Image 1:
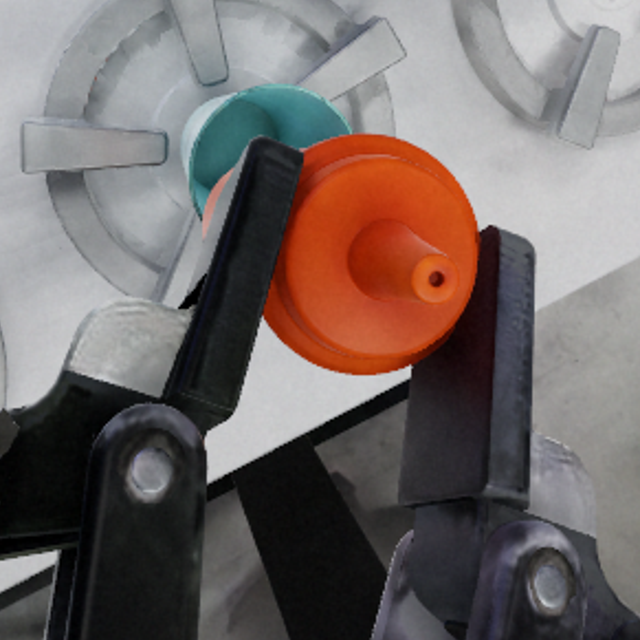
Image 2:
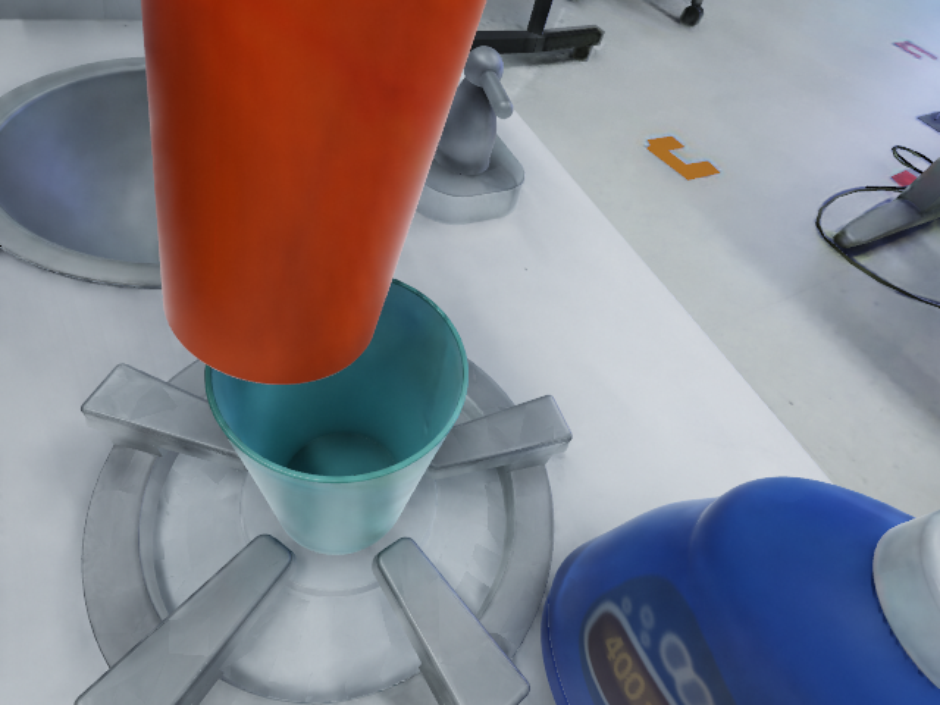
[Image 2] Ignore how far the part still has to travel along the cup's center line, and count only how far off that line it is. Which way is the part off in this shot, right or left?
It's off to the left.
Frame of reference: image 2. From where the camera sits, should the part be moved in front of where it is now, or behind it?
in front
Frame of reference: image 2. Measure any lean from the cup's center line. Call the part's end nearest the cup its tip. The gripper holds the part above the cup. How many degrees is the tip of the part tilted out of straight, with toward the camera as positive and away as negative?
+2°
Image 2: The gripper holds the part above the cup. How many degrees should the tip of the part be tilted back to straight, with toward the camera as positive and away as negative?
-2°
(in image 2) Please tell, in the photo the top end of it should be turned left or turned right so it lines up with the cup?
left
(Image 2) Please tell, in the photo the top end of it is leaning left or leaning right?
right
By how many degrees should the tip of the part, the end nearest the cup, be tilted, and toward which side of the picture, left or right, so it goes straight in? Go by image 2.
10° to the right
